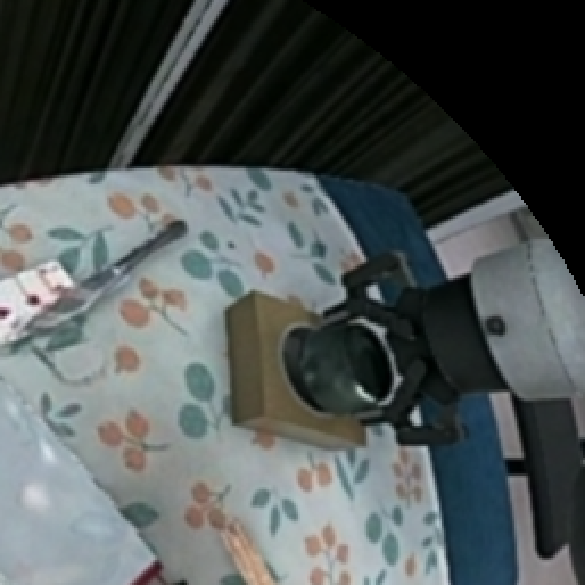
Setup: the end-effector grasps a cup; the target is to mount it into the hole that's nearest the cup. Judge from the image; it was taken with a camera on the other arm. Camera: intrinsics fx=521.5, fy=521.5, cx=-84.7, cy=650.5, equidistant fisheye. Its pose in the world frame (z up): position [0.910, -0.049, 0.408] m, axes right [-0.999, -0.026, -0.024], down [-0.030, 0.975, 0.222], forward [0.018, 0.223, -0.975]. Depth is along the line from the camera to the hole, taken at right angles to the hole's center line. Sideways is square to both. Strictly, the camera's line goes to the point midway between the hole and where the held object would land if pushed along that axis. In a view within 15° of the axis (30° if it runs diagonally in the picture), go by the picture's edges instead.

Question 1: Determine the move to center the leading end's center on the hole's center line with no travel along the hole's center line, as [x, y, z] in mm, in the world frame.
[7.3, -3.7, 0.0]
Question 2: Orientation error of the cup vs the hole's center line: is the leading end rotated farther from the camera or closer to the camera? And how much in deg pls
2° closer
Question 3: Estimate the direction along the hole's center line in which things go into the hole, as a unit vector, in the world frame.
[0.00, 0.00, -1.00]
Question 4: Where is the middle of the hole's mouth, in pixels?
[316, 369]
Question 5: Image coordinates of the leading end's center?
[331, 372]
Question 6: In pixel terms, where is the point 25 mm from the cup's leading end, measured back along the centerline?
[350, 366]
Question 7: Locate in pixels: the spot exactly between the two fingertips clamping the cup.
[342, 369]
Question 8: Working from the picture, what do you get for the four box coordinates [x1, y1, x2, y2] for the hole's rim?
[282, 326, 346, 412]
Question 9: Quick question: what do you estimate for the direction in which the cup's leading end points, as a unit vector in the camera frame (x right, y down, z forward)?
[-0.01, -0.23, 0.97]
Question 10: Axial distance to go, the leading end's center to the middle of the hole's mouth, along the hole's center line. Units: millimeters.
Unclear from this far: probably 0 to 41 mm. A closer look would help.
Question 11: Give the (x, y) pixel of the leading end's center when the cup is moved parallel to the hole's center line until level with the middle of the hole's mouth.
[322, 375]
